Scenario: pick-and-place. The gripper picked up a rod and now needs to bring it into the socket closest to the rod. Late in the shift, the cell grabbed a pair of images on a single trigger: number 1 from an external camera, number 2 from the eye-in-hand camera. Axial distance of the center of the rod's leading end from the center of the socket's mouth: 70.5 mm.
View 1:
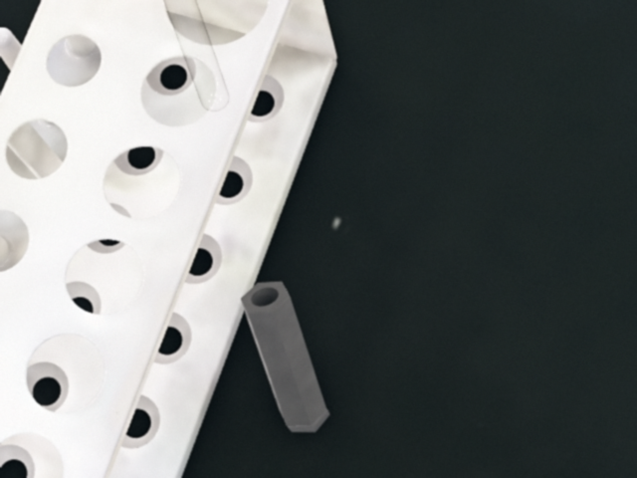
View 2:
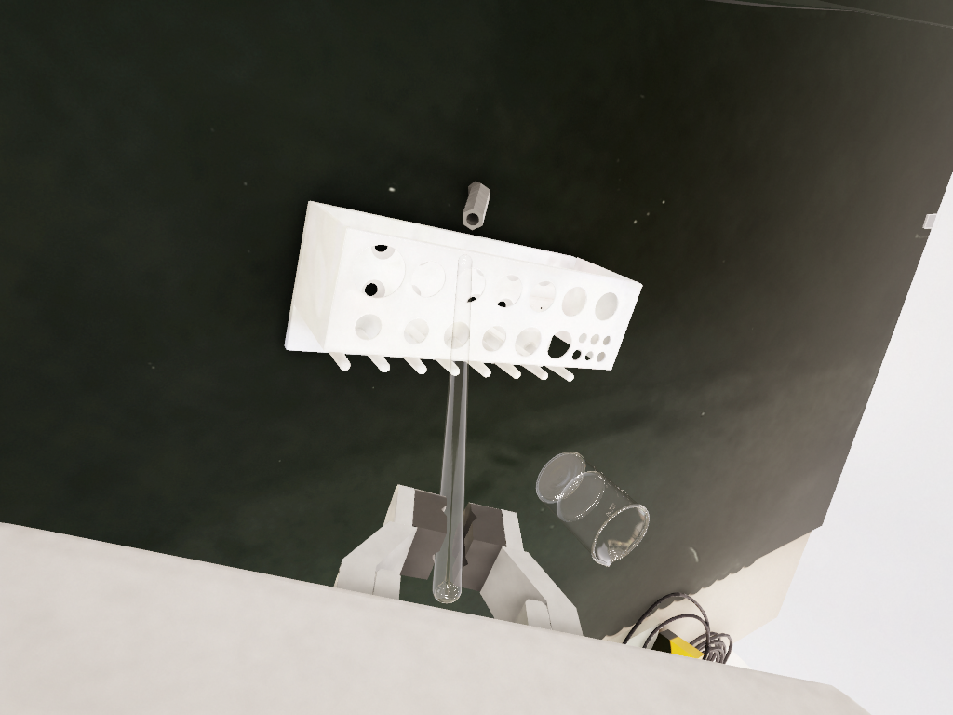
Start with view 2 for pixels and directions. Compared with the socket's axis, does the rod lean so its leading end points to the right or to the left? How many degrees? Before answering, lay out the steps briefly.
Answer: Leading end at (465, 259)
50 mm back along its center line: (462, 304)
If it were straight, that would be at (452, 305)
The difference has a component of 9.8 px to the right
At about 2.09 px/mm, that's 9.8 / 2.09 = 4.7 mm
Its tail end leans asin(4.7 / 50) = 5° that way, so its leading end points to the left
=> left, 5°
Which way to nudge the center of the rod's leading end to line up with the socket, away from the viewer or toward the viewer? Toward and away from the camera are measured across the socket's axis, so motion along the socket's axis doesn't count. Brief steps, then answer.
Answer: View 2: leading end at (465, 259), socket at (472, 219)
View 1: leading end at (217, 106), socket at (264, 296)
Let g be the gap along the axis, d the offset away from view 2's camera, and s the offset to the right in view 2
s ≈ 2.3 mm
In view 2 it looks 21.4 mm out along the axis: 0.4 g + 0.92 d - 0.01 s = 21.4
In view 1 it looks 51.9 mm out along the axis: 0.79 g + 0.36 d - 0.5 s = 51.9
Solving: g = 70.5 mm, d = -7.4 mm
=> away
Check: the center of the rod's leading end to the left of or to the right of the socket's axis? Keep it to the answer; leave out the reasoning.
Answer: right
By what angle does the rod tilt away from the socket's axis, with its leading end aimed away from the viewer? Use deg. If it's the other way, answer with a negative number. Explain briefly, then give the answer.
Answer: Leading end at (465, 259)
50 mm back along its center line: (462, 304)
If it were straight, that would be at (452, 305)
The difference has a component of 3.7 px toward the viewer
At about 1.78 px/mm, that's 3.7 / 1.78 = 2.1 mm
Its tail end leans asin(2.1 / 50) = 2° that way, so its leading end points away from the viewer
=> 2
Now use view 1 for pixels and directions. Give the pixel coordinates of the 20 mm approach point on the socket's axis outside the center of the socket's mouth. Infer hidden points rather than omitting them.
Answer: (247, 245)
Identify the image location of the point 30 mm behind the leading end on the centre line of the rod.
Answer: (185, 15)
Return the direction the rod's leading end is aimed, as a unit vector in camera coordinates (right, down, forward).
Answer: [0.23, 0.70, 0.67]
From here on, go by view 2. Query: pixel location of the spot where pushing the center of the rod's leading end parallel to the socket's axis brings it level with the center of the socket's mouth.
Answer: (478, 210)
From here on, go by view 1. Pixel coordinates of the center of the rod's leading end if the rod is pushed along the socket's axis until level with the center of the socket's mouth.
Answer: (282, 303)
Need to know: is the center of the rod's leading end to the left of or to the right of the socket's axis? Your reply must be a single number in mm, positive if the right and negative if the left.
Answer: 4.4
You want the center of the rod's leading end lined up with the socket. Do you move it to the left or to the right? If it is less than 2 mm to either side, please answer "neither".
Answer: left
